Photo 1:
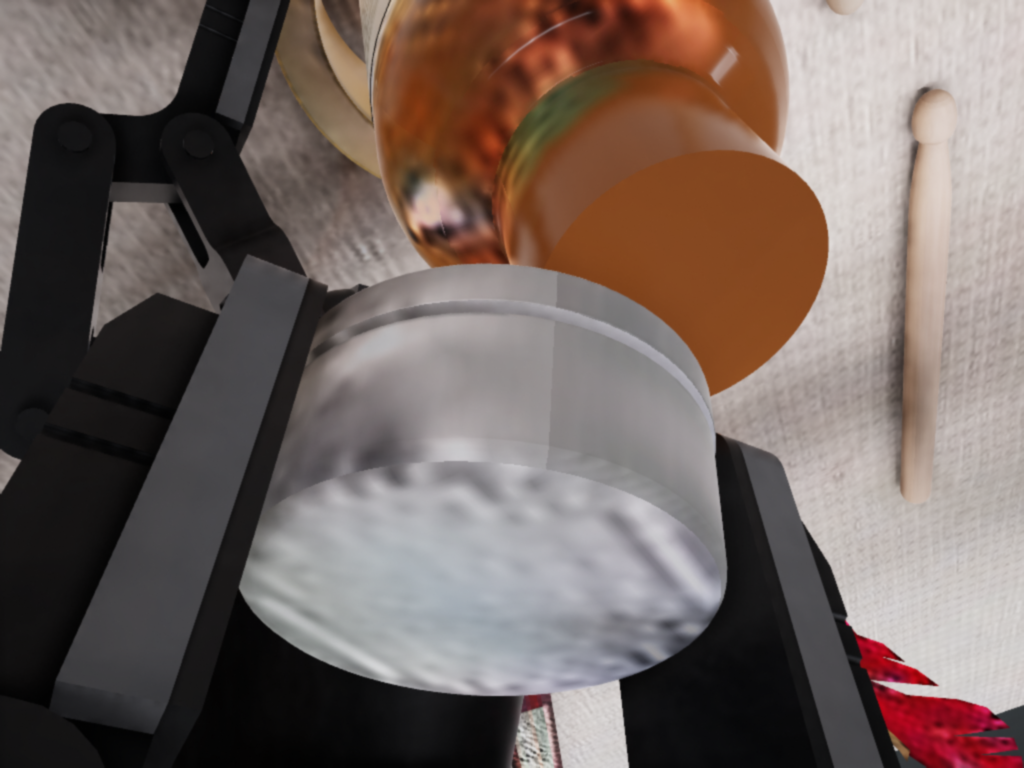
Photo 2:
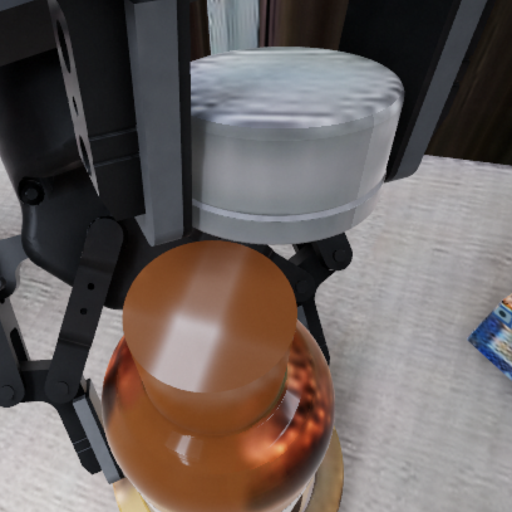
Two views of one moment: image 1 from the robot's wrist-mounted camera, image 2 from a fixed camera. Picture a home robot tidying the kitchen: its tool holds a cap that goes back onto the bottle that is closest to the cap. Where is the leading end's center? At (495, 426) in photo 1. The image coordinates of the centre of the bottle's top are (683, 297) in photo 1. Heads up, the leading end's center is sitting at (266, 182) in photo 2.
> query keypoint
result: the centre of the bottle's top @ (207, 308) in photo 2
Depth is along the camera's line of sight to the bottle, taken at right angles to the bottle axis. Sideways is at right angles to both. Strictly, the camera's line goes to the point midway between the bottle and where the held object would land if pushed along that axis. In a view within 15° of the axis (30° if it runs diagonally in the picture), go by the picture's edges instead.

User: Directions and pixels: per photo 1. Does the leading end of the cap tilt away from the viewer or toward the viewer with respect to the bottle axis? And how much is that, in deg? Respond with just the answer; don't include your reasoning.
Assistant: 1° toward
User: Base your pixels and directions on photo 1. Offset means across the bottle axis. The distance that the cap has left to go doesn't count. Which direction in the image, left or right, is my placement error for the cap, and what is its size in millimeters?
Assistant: Left, 23.1 mm
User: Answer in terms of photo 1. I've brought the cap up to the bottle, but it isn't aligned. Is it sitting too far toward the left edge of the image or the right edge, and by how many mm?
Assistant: The left edge, 23.1 mm
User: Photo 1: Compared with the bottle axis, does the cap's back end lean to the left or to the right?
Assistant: Left
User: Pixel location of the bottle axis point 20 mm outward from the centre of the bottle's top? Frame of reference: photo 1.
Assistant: (763, 418)
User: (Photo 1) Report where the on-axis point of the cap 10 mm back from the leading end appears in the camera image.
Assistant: (490, 514)
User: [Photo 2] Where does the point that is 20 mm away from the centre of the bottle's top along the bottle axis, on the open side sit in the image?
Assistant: (198, 245)
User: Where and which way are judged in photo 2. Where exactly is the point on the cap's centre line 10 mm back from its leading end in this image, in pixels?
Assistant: (270, 132)
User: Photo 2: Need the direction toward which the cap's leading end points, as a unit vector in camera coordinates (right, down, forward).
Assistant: [0.06, 0.74, 0.67]
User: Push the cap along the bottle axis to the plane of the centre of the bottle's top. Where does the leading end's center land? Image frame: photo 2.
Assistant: (264, 224)
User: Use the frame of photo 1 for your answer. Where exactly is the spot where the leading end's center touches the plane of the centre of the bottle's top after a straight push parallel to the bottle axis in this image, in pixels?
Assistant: (473, 349)
